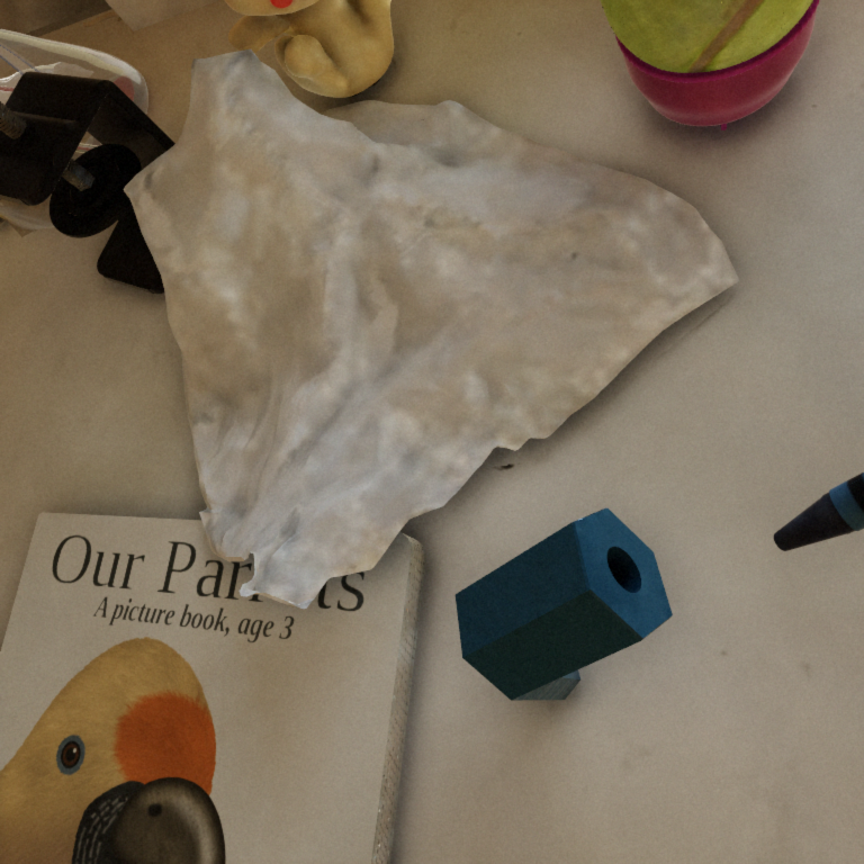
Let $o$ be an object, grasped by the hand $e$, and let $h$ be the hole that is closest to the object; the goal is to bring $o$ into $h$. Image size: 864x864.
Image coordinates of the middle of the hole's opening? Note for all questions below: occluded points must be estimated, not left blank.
(624, 569)
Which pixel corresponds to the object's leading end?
(778, 543)
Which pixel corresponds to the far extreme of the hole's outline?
(635, 564)
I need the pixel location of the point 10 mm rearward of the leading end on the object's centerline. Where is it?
(830, 516)
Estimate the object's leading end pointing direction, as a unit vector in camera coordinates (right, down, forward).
[-0.62, 0.53, 0.58]
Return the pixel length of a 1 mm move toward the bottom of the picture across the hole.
5.1
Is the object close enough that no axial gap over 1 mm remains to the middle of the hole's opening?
No
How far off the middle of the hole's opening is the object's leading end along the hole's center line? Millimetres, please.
29.2 mm
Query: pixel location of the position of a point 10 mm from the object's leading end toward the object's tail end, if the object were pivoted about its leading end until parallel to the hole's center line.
(831, 517)
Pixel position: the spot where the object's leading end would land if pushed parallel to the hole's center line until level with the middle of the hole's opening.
(648, 606)
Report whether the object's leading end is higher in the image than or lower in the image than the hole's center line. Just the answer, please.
Lower
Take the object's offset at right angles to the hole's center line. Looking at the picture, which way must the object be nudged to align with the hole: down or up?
Up
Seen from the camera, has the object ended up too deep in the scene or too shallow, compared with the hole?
Too deep
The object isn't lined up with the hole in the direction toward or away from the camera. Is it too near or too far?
Too far
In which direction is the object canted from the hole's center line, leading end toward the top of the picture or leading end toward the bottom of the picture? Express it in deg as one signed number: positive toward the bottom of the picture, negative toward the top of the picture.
1
